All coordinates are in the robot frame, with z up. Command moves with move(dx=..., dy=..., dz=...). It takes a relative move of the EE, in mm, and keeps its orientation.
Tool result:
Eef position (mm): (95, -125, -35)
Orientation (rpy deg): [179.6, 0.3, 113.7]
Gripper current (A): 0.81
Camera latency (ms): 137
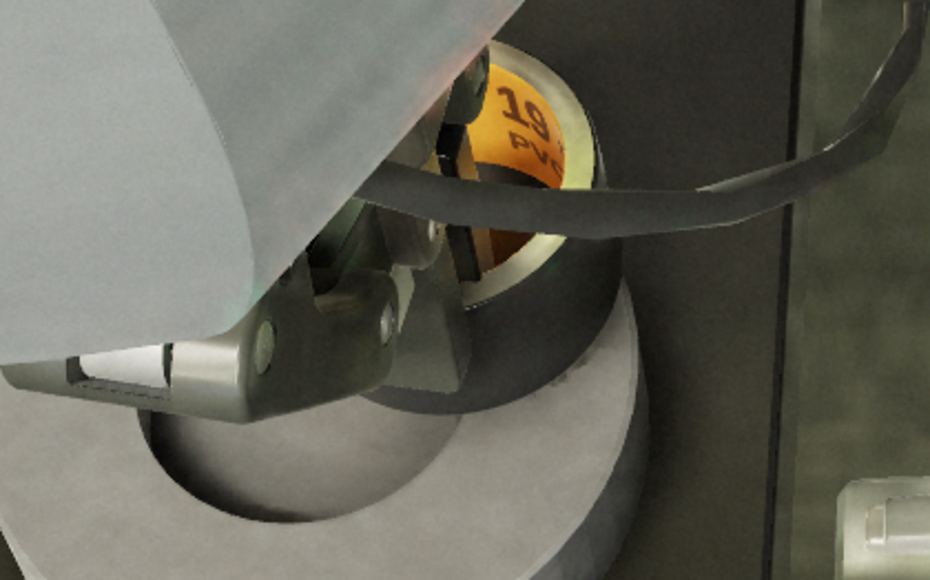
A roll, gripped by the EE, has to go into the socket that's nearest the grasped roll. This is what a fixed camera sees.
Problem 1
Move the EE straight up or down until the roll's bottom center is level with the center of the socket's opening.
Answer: move(dx=0, dy=0, dz=-2)
